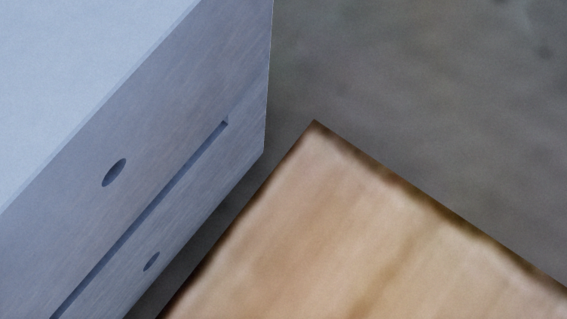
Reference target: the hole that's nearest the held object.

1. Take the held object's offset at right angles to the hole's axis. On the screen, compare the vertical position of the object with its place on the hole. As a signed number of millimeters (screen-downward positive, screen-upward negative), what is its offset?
-13.4 mm
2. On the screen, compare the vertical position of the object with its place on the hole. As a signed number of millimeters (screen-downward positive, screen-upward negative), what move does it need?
+13.4 mm
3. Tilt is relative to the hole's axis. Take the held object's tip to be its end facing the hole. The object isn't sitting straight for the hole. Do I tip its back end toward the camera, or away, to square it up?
Away
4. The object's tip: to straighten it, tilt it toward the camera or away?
Toward, by 14°.
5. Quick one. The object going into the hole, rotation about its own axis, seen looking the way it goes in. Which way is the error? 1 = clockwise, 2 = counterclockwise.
2
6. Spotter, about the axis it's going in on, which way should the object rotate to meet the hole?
Clockwise
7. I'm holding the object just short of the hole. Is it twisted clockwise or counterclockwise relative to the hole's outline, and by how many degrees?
Counterclockwise, 9 degrees.
